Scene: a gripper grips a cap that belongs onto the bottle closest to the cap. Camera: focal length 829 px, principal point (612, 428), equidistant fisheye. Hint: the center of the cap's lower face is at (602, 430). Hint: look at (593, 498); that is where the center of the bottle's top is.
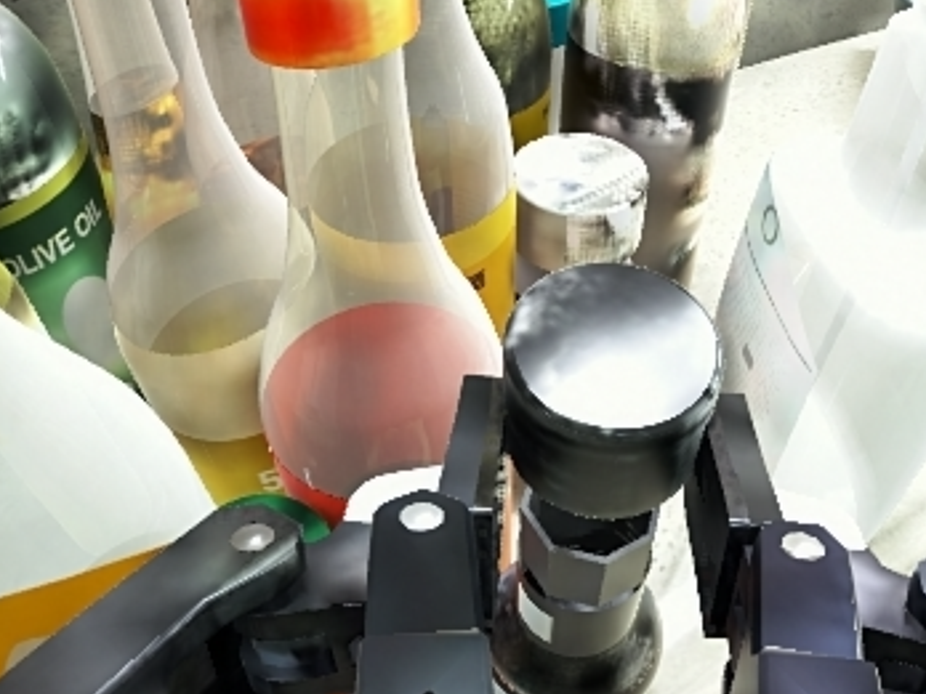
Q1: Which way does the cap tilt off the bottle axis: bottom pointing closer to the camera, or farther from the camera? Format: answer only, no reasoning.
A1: farther

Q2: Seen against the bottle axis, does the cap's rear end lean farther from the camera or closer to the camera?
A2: closer

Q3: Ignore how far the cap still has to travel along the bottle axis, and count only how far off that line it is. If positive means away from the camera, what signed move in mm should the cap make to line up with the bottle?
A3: +1.0 mm

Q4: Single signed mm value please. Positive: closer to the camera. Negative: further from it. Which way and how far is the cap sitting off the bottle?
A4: 1.0
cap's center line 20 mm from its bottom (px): (611, 359)
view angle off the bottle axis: 31°
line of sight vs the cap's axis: 32°
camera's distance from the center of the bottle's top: 16.1 cm
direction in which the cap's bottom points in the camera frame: [-0.08, 0.53, 0.84]
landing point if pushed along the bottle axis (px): (592, 503)
